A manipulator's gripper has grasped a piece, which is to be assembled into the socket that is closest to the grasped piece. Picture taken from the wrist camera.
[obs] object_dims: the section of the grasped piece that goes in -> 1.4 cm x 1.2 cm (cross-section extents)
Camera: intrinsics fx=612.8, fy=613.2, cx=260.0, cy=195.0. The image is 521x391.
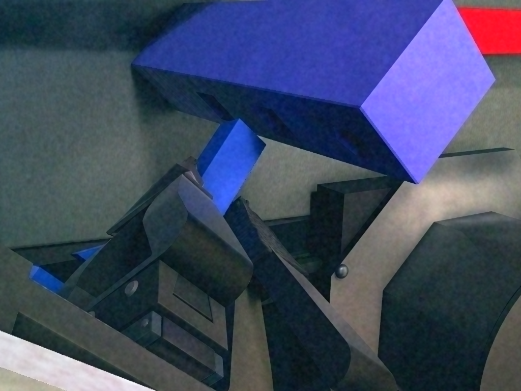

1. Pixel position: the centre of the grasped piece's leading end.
(243, 134)

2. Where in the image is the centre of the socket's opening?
(274, 122)

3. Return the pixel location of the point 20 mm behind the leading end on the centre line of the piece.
(215, 178)

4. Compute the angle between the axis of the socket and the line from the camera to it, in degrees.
74°

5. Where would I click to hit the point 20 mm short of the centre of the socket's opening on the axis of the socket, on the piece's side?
(239, 166)

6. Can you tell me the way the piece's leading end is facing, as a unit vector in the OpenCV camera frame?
[0.46, -0.79, 0.42]

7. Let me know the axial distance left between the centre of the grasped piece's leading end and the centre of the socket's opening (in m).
0.010 m

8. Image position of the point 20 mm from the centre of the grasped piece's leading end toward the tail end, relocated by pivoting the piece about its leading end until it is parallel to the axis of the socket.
(207, 178)

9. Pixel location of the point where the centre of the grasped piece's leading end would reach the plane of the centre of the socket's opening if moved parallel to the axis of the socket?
(261, 112)

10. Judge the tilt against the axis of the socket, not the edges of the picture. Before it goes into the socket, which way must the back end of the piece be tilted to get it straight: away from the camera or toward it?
The back end must be tilted 16° away from the camera.

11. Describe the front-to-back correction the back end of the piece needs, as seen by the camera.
Leaning away from the camera

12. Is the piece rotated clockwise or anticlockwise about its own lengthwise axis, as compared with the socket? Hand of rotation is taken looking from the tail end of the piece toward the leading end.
anticlockwise

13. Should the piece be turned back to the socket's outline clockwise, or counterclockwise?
clockwise

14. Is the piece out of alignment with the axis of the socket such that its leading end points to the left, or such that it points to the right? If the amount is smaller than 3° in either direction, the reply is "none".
left

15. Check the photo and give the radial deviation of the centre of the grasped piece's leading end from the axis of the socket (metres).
0.006 m
